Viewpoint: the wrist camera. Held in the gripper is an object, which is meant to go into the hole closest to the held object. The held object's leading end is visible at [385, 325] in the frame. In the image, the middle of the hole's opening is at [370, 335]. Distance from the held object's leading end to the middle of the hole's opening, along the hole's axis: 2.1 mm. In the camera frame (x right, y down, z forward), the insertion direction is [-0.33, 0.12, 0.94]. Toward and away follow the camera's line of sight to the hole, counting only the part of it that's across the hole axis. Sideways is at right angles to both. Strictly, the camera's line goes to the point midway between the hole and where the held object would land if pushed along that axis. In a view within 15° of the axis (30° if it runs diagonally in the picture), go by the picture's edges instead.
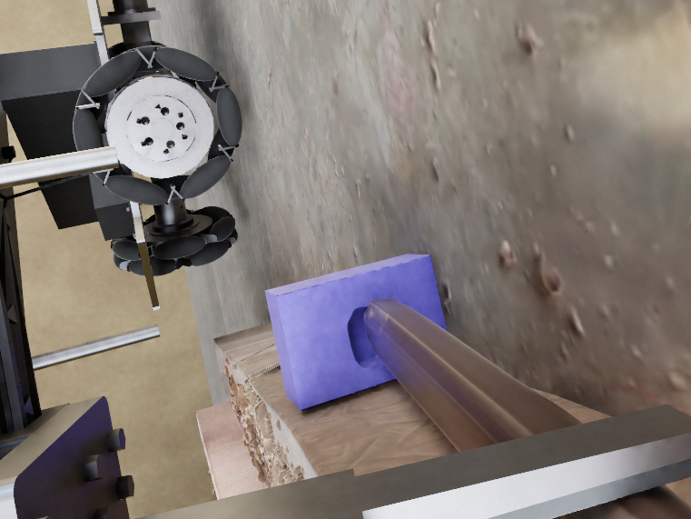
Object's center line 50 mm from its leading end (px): [405, 343]
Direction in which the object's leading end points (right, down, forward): [-0.17, 0.09, 0.98]
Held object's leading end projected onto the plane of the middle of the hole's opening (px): [384, 324]
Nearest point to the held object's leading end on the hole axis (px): [371, 335]

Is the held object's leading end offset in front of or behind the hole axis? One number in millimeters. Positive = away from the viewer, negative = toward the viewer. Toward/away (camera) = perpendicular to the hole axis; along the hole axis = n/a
5.1

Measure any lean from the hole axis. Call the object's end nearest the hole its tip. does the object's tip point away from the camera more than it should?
yes

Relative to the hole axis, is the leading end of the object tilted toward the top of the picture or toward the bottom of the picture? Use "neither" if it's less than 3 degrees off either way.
Up

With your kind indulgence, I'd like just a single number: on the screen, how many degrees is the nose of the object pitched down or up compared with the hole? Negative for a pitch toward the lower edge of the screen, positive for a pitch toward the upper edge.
+5°
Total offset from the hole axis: 9.0 mm
